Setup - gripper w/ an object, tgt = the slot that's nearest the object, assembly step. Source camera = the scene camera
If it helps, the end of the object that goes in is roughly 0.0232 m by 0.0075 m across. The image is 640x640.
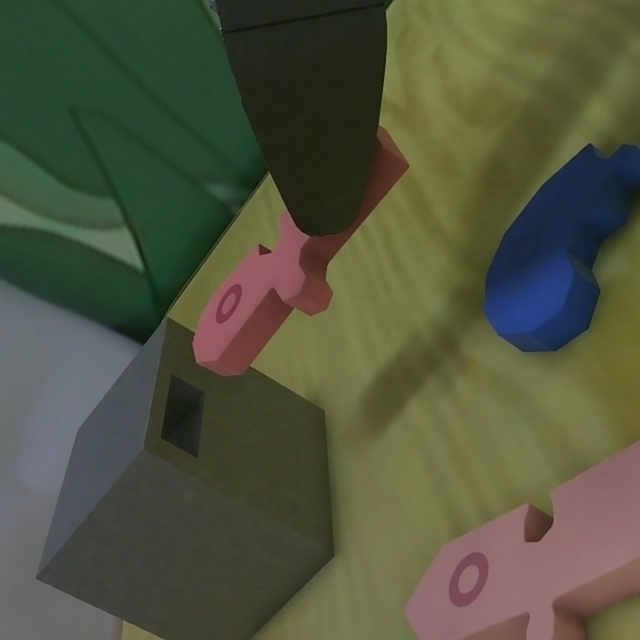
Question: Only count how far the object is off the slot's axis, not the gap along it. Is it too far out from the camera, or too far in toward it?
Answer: Too far out from the camera, 2.9 mm.

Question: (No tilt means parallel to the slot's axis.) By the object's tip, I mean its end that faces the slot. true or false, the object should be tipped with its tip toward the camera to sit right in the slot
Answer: false

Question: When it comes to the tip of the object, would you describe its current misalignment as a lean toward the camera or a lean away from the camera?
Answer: Toward

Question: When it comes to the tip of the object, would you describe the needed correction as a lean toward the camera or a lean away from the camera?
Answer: Away

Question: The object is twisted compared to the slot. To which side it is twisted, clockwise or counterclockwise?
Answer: Counterclockwise

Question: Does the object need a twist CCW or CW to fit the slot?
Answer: It needs a 9° twist CW.

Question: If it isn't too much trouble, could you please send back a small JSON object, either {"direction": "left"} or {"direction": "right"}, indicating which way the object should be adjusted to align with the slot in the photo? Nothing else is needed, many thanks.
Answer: {"direction": "right"}

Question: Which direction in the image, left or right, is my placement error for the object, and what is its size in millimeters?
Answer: Left, 4.1 mm

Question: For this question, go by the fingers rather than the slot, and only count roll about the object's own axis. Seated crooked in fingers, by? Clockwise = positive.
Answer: -8°
